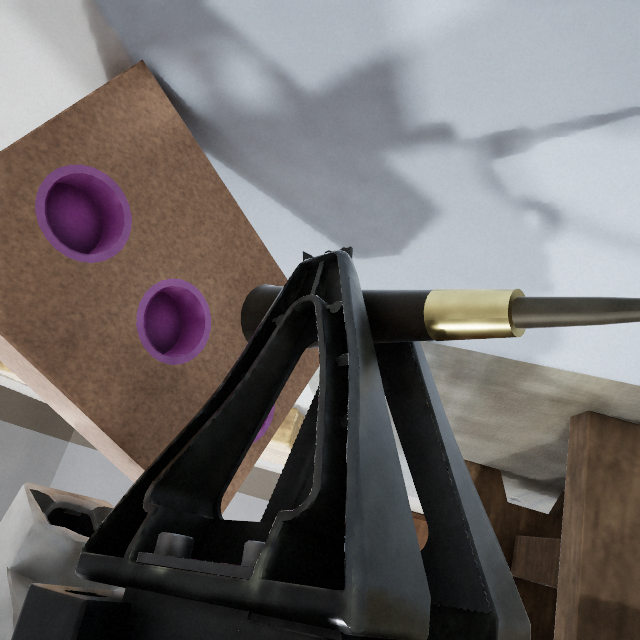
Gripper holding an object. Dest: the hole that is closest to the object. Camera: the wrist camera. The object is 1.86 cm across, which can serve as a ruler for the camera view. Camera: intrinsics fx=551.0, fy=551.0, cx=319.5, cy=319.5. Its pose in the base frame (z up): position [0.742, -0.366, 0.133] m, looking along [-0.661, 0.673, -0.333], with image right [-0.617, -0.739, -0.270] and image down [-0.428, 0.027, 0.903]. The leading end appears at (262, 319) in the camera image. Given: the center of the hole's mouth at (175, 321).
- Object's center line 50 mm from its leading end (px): (420, 315)
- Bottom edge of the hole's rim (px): (177, 357)
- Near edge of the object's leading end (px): (237, 320)
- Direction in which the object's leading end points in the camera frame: [-0.73, 0.02, 0.68]
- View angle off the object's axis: 41°
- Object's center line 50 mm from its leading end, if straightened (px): (421, 312)
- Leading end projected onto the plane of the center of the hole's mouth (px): (164, 323)
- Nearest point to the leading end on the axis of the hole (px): (274, 317)
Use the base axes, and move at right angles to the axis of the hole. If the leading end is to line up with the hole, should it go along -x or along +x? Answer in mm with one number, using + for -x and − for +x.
3.8
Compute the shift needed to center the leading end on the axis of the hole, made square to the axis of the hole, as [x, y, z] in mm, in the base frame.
[-3.8, 0.0, -2.4]
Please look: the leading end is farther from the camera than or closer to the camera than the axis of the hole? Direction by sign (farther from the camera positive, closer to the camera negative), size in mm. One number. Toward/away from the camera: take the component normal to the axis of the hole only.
-4.4
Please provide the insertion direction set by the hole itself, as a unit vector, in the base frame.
[0.00, 1.00, 0.00]
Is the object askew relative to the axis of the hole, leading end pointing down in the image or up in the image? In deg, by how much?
Up, 1°
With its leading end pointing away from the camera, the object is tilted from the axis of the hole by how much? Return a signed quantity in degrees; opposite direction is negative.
1
